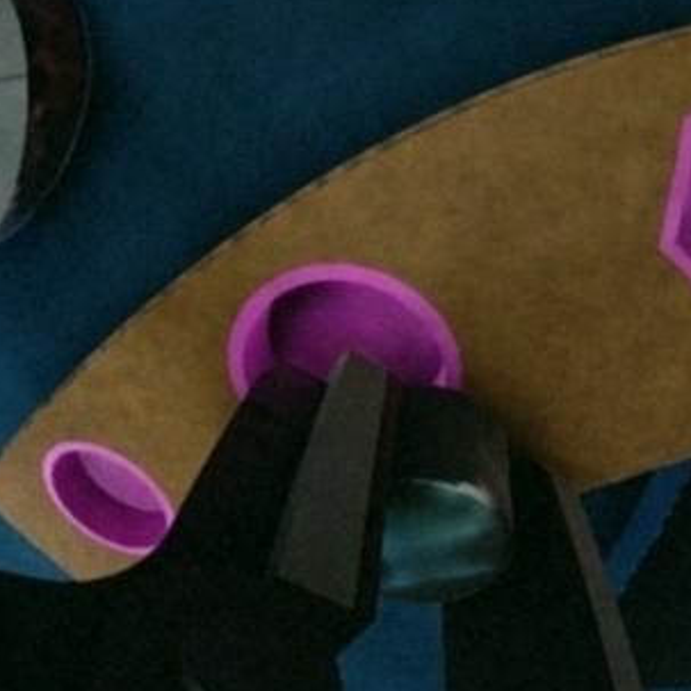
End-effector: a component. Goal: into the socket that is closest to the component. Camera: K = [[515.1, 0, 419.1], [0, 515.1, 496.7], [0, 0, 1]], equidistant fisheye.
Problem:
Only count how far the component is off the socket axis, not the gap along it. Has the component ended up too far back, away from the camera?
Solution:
Yes

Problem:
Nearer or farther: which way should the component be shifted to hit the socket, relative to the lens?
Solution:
Nearer

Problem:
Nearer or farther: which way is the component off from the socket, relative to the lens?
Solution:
Farther

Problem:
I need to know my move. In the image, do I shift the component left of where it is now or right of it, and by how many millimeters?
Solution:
Left of it, 13 mm
